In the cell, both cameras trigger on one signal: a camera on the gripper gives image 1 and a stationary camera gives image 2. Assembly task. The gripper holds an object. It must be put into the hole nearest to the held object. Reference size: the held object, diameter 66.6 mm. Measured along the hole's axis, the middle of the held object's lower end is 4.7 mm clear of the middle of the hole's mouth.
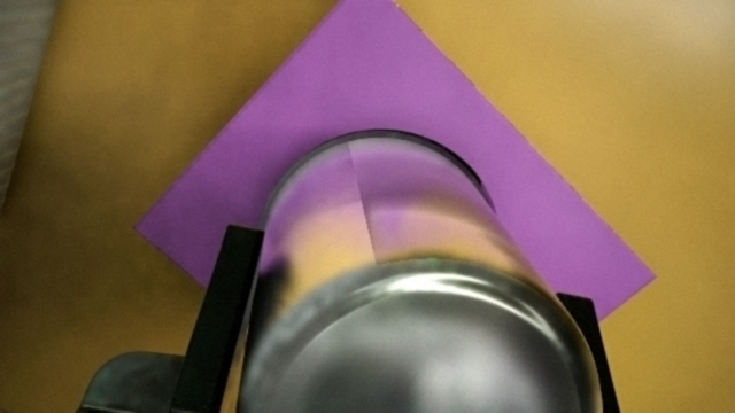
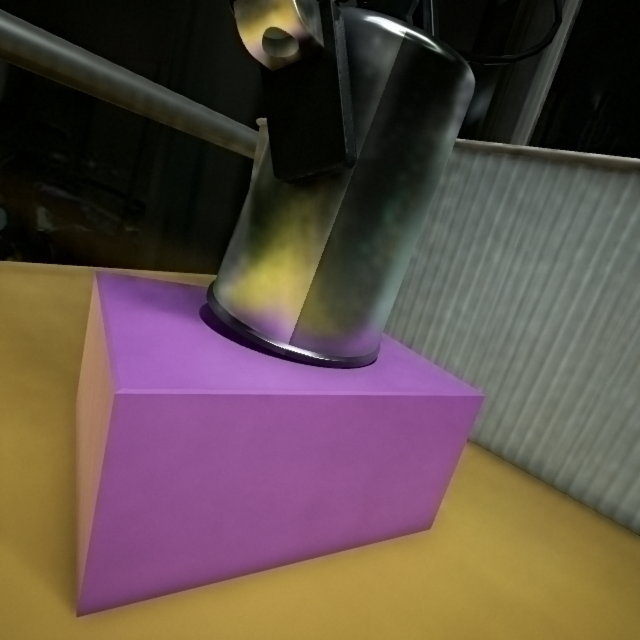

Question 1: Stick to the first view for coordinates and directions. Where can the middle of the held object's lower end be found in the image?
(377, 250)

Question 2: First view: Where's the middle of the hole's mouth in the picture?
(380, 245)

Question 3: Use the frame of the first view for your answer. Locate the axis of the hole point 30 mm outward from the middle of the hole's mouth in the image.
(379, 293)

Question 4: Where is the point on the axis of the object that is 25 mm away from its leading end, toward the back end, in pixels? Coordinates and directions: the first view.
(385, 280)

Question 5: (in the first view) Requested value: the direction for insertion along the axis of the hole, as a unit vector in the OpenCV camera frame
[0.03, -0.32, 0.95]

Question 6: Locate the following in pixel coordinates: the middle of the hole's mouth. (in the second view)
(291, 329)

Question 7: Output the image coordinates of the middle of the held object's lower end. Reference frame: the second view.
(295, 317)

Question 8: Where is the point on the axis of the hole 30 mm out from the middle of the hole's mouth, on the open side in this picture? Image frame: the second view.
(312, 251)

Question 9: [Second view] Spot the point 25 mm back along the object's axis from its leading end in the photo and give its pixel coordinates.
(319, 255)

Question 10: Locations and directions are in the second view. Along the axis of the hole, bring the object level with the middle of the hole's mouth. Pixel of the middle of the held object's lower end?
(292, 329)

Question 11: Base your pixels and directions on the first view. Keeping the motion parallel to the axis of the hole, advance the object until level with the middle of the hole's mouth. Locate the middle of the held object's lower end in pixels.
(378, 243)

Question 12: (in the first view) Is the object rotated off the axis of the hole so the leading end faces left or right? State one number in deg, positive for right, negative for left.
-4.8

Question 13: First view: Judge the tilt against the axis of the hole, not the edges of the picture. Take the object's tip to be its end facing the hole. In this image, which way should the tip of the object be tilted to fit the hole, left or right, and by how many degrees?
Right, 4.8 degrees

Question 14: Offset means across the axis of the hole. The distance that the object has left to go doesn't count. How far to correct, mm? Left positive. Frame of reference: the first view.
-0.8 mm

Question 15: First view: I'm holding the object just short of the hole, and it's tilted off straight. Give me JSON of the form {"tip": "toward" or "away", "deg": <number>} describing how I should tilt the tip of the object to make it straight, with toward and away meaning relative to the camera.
{"tip": "toward", "deg": 6.6}

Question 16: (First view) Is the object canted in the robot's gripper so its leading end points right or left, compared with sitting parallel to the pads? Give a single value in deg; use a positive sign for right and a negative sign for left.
0.1
